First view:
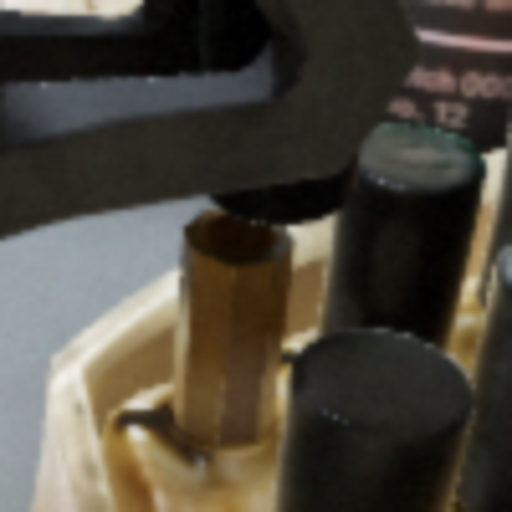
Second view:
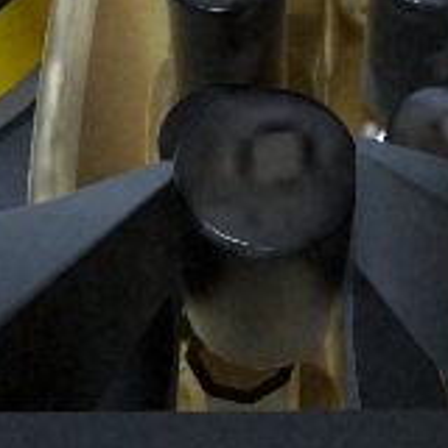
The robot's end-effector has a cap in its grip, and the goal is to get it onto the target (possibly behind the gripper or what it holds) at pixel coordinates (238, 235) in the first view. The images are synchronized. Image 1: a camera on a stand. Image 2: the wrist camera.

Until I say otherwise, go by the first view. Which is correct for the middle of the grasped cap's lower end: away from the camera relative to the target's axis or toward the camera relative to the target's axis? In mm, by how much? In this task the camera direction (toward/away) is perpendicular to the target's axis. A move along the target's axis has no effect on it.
0.2 mm toward

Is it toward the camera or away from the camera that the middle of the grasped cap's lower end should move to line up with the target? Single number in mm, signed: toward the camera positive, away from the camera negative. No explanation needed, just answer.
-0.2

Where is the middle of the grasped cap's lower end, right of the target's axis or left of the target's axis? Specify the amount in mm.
3.7 mm right

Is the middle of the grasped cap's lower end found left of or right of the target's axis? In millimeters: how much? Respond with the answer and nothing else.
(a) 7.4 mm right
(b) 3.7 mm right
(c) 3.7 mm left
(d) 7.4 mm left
b
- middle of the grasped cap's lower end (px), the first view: [278, 186]
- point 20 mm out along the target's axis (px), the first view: [253, 68]
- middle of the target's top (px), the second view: [242, 349]
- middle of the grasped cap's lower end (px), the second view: [263, 294]
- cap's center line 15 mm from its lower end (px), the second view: [265, 235]
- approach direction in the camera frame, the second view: [-0.04, 0.65, 0.76]
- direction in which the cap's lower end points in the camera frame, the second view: [-0.06, 0.58, 0.81]
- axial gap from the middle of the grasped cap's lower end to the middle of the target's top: 6.6 mm
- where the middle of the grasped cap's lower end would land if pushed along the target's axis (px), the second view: [263, 322]
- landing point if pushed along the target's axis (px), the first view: [272, 239]
